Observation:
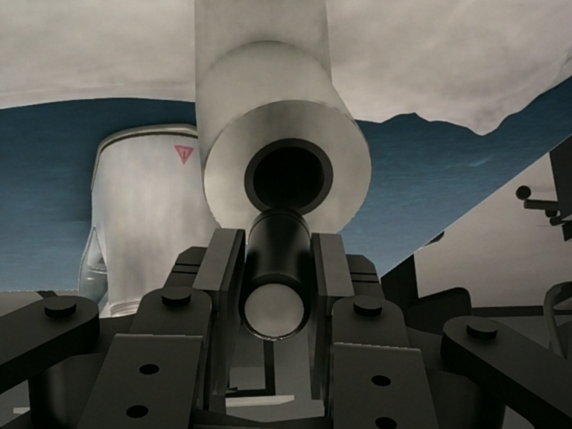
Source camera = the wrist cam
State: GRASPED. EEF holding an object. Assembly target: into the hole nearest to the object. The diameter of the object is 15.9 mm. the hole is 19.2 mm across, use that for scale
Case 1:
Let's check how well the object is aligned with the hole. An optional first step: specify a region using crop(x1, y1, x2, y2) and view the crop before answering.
crop(110, 60, 440, 390)
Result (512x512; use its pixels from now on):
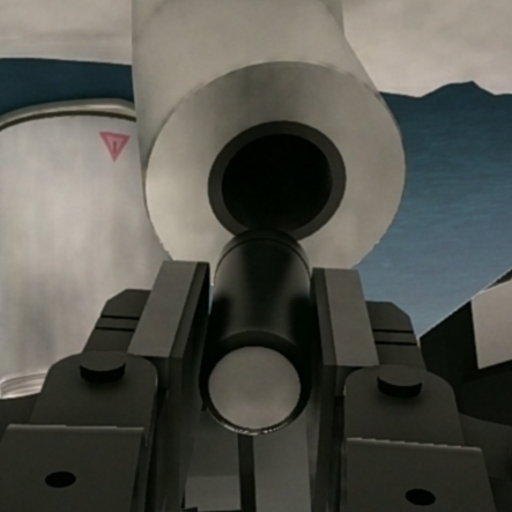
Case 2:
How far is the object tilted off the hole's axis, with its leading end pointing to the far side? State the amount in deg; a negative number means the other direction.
15
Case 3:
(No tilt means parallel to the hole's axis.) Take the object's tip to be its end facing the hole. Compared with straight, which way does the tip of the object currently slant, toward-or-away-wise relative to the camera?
Away from the camera
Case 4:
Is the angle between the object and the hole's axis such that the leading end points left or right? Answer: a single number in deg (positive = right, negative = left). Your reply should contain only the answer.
6
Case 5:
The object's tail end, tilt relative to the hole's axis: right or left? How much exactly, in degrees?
6° left
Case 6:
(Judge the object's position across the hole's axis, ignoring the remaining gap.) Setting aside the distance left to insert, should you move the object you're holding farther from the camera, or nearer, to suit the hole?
Nearer
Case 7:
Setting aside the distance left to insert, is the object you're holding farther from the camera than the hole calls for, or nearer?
Farther
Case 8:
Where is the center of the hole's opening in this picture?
x=277, y=185
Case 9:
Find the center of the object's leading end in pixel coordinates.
x=263, y=271
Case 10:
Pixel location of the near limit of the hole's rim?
x=263, y=136
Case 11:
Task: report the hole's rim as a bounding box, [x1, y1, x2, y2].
[221, 134, 332, 233]
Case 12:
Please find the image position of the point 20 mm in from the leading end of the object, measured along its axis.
x=260, y=316
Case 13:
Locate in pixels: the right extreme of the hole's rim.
x=331, y=169
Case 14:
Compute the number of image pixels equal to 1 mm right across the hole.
5.8
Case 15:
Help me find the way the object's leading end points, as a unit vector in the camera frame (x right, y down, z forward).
[0.02, -0.31, 0.95]
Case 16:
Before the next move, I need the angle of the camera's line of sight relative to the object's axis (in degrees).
20
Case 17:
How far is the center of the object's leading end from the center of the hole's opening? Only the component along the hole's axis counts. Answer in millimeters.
8.4 mm
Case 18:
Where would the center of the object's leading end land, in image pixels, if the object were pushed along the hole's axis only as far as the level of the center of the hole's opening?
x=256, y=246
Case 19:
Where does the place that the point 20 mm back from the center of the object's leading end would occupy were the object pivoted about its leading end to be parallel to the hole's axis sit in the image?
x=281, y=340
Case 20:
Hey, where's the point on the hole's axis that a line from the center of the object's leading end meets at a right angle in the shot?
x=285, y=208
